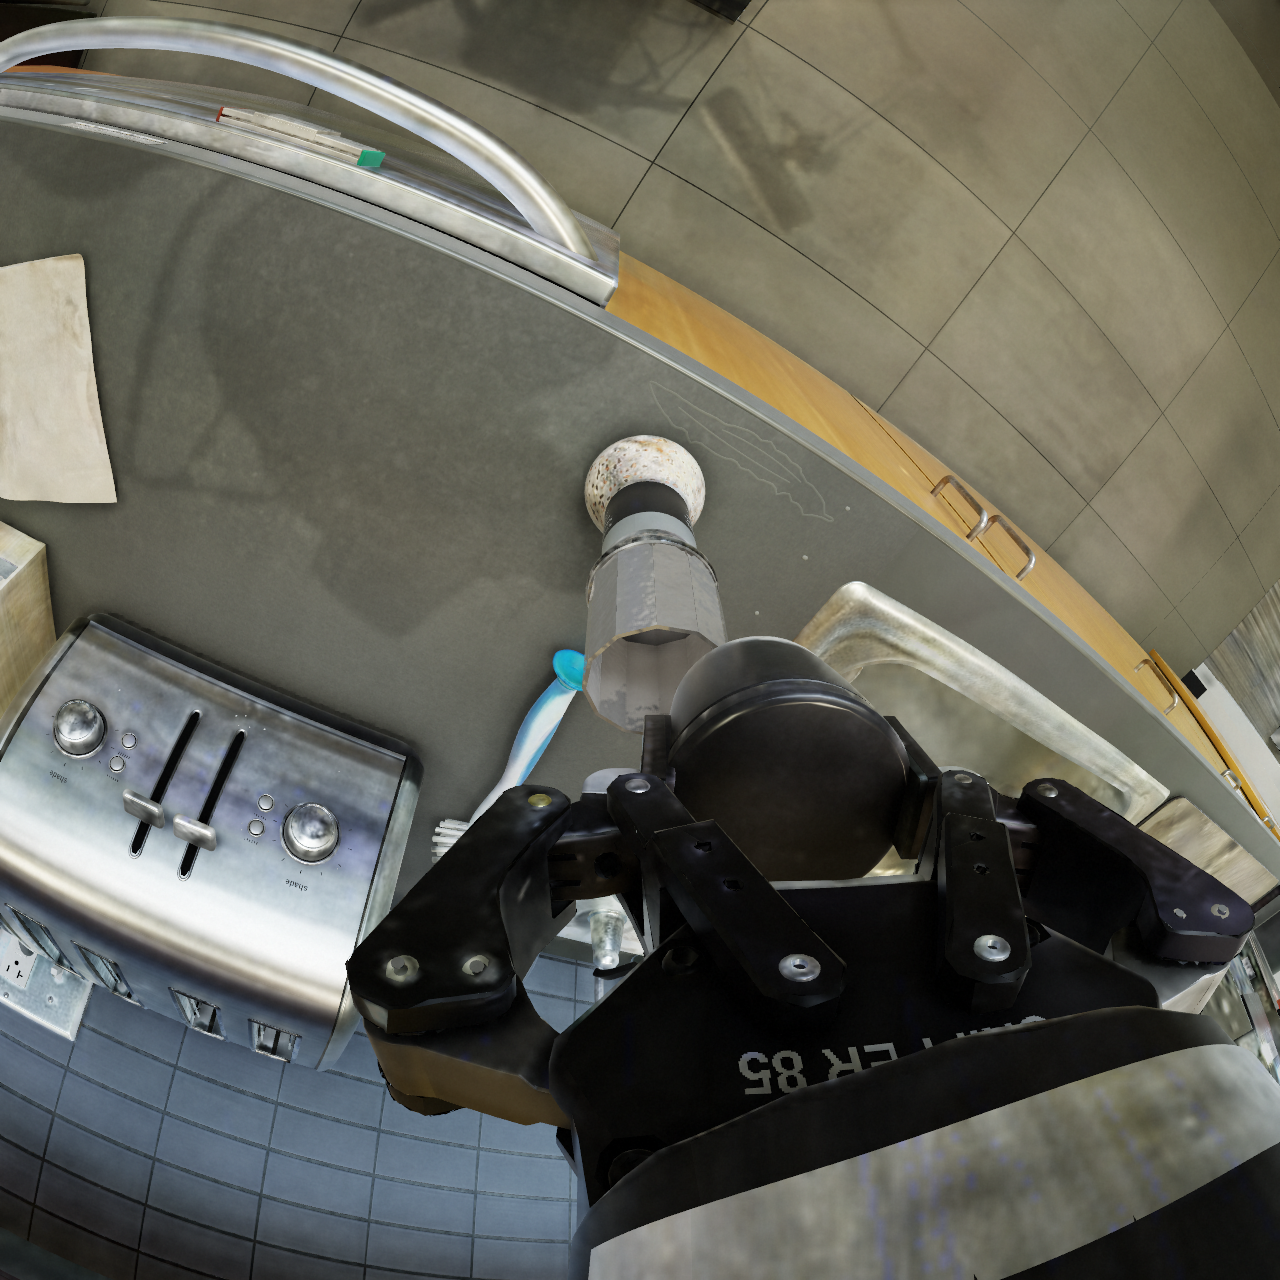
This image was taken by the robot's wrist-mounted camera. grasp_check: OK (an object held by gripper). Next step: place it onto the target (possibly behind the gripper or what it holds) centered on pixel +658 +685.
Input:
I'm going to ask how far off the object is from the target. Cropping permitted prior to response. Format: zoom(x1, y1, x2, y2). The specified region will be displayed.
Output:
zoom(510, 460, 1010, 960)
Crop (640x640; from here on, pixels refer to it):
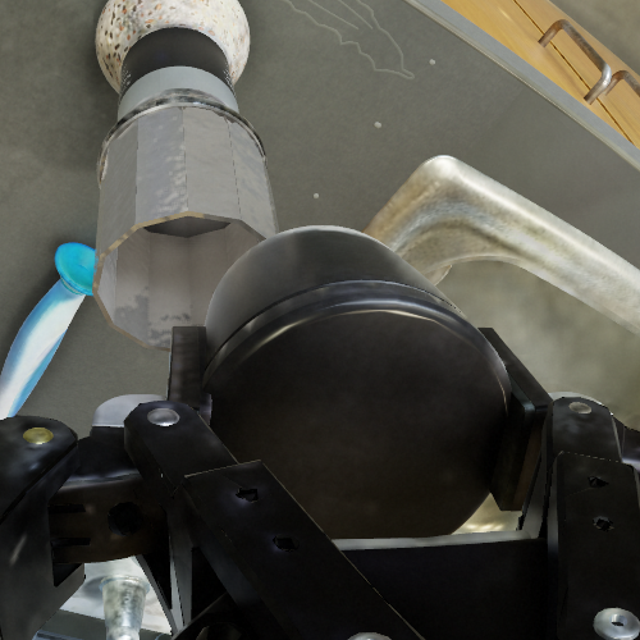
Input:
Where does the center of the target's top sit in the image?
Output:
(190, 288)
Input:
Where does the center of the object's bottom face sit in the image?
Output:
(315, 328)
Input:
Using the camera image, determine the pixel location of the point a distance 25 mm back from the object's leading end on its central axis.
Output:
(331, 381)
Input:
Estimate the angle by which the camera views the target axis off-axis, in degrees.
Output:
43°
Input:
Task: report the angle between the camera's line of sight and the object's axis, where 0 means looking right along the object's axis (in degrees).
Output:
27°
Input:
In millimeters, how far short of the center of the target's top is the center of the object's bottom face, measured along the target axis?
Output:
22 mm
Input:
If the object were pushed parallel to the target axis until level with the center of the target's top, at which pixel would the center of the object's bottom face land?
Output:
(301, 263)
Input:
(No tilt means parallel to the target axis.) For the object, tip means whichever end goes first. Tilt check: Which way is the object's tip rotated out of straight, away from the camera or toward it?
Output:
The tip is rotated 21° away from the camera.
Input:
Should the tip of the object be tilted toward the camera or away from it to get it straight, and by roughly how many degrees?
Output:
Toward the camera, 21°
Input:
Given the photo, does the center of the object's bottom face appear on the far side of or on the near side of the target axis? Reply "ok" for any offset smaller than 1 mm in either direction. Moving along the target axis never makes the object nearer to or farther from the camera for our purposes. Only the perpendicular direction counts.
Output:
near side
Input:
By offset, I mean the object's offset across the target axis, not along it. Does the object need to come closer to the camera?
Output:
No.
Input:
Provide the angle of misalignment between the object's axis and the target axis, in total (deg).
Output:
21°
